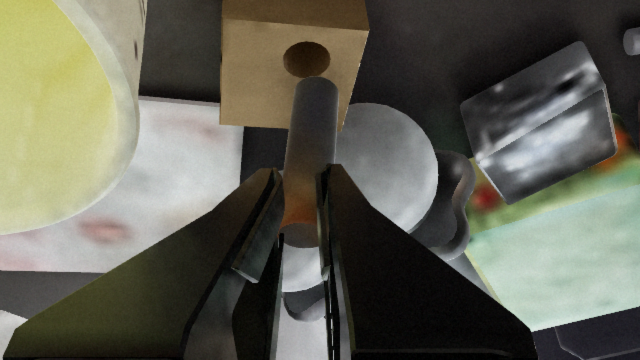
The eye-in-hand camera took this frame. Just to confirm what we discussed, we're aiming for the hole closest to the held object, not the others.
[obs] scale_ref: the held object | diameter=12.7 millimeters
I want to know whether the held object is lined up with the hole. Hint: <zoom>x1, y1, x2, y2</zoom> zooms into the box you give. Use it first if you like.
<zoom>200, 0, 440, 240</zoom>
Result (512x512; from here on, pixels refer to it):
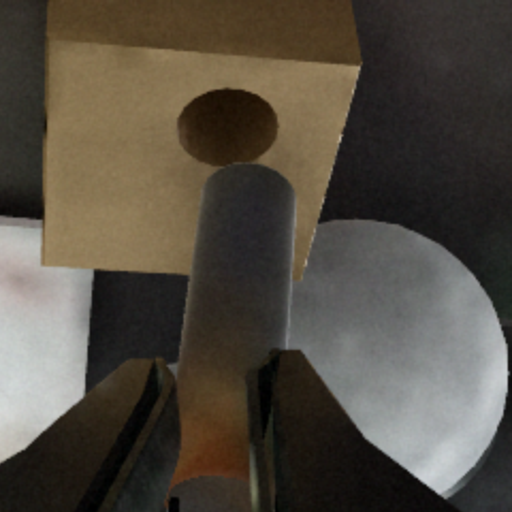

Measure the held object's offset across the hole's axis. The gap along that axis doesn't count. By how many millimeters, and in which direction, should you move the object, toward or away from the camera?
3.4 mm toward the camera

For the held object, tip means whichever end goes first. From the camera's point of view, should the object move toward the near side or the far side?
Toward the near side.

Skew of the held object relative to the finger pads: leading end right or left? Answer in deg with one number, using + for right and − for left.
3

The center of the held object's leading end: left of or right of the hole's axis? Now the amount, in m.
Right, 0.0021 m

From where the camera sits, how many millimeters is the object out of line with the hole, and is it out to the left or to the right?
2.1 mm, to the right

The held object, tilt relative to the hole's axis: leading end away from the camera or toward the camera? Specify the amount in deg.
Away, 1°
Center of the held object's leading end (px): [248, 196]
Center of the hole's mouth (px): [227, 128]
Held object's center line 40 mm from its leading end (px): [224, 444]
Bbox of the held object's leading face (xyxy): [201, 159, 296, 230]
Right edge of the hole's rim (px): [278, 124]
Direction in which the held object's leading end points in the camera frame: [0.07, -0.80, 0.60]

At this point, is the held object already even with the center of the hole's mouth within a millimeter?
No
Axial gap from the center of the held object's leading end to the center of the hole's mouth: 0.0096 m
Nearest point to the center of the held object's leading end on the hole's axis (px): [231, 178]
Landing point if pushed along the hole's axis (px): [244, 146]
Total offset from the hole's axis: 0.0040 m
